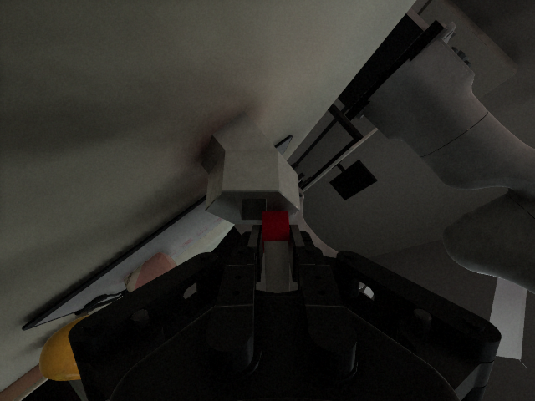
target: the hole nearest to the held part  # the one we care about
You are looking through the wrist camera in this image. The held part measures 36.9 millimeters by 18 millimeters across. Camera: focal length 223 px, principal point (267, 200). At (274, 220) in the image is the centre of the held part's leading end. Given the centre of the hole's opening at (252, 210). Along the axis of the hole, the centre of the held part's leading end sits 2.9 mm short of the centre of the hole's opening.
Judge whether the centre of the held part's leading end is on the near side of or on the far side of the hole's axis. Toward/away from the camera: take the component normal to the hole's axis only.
far side
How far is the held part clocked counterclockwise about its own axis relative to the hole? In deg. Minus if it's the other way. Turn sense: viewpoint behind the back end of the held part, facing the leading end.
1.5
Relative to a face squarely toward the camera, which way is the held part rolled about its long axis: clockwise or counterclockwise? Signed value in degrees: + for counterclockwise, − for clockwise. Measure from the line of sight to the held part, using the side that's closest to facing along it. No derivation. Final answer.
-1.8
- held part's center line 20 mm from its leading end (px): (275, 246)
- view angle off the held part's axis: 69.4 deg
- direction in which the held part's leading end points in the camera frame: [-0.02, -0.90, 0.43]
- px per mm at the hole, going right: 1.4
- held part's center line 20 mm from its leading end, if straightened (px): (275, 246)
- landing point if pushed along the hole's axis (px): (274, 216)
